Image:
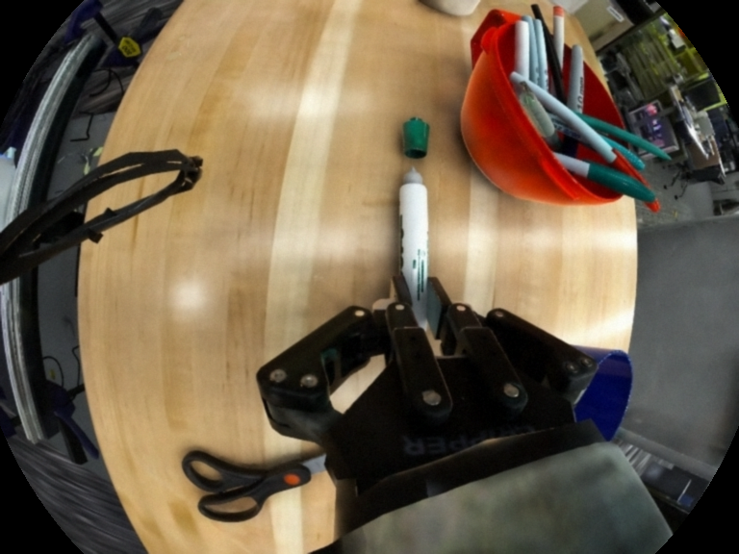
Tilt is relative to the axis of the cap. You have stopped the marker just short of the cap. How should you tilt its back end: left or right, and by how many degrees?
Left, 3.0°

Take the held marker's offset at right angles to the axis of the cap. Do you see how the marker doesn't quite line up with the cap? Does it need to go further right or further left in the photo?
It needs to go further right.

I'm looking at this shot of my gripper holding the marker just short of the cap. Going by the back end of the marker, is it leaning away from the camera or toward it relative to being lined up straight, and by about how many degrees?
Toward the camera, 1.6°

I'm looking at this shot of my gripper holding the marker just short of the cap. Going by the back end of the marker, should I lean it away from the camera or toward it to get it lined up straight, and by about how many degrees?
Away from the camera, 1.6°
